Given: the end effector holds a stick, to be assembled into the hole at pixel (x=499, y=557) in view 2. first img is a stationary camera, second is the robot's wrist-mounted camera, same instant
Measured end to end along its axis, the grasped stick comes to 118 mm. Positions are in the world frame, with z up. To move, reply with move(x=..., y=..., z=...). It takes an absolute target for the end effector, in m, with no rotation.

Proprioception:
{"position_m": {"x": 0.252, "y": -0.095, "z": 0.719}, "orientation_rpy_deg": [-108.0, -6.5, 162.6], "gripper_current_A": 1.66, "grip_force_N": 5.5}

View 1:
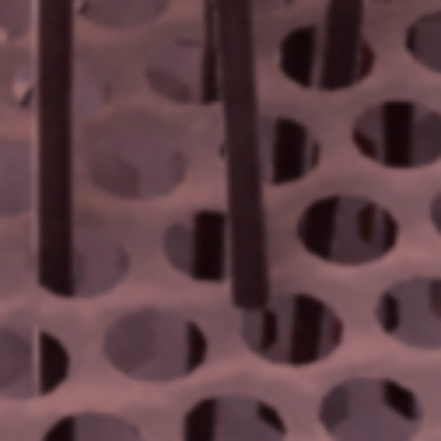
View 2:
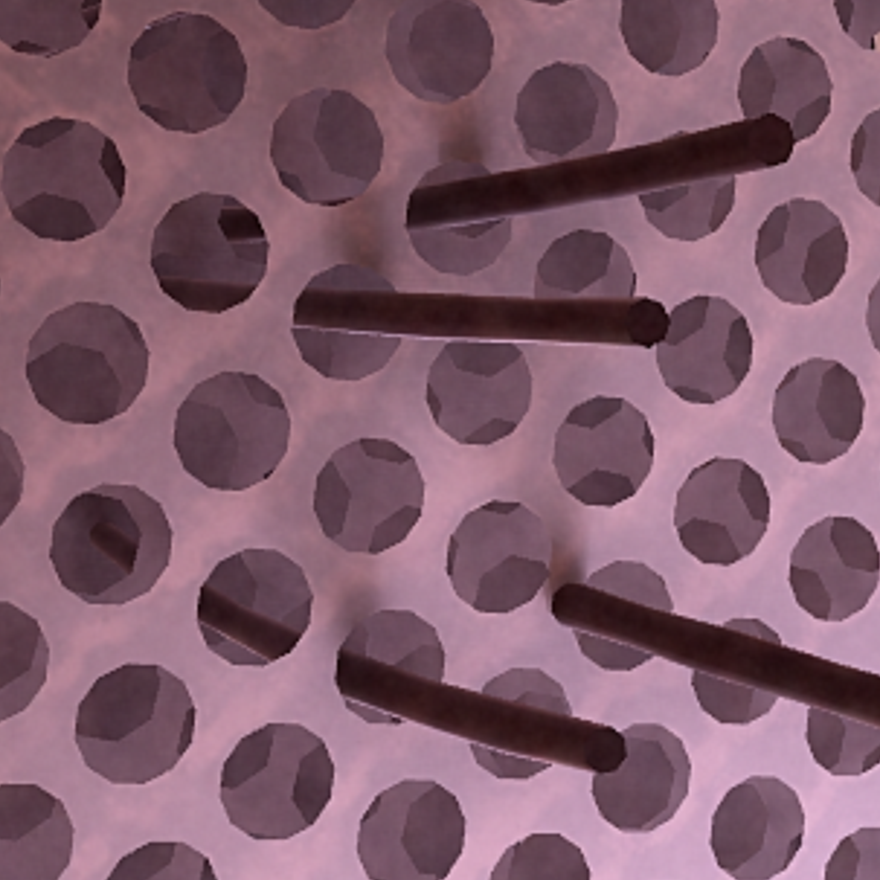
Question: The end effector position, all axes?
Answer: {"x": 0.252, "y": -0.095, "z": 0.719}

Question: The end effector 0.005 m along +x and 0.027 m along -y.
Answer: move(x=0.257, y=-0.122, z=0.719)
